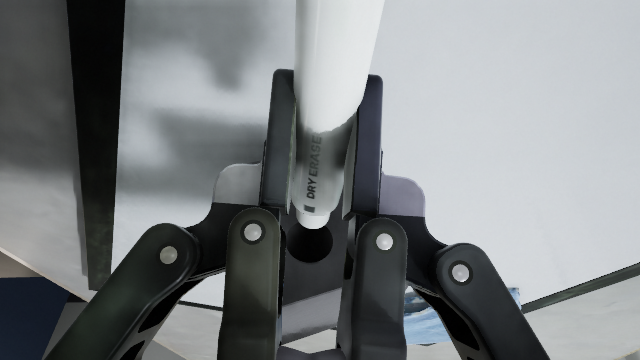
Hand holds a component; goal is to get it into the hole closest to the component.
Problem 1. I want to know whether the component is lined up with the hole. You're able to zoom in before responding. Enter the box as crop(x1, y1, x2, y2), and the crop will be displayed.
crop(220, 90, 440, 310)
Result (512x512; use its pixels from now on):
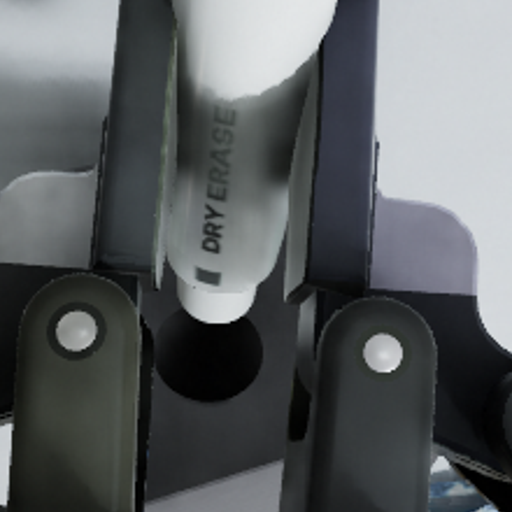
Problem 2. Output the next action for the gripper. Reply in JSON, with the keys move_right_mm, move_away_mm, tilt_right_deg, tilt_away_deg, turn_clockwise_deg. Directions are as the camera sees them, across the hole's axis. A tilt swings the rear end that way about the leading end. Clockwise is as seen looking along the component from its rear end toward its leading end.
{"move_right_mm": -0.5, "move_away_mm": -1.9, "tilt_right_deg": -1, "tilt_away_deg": 0, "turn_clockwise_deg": 0}
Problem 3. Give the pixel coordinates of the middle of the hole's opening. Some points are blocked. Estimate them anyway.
(208, 350)
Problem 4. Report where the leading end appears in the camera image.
(215, 292)
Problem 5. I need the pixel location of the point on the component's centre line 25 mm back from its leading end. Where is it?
(226, 205)
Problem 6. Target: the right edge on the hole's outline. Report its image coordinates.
(263, 355)
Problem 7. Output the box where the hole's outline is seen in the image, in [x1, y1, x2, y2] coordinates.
[152, 302, 263, 402]
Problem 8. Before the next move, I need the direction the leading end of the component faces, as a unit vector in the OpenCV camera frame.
[-0.08, 0.59, 0.80]
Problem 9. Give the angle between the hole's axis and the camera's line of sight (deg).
28
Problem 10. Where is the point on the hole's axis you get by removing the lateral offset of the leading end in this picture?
(212, 301)
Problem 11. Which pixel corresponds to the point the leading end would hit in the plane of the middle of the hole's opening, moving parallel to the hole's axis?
(211, 341)
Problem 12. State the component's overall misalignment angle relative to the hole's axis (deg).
1
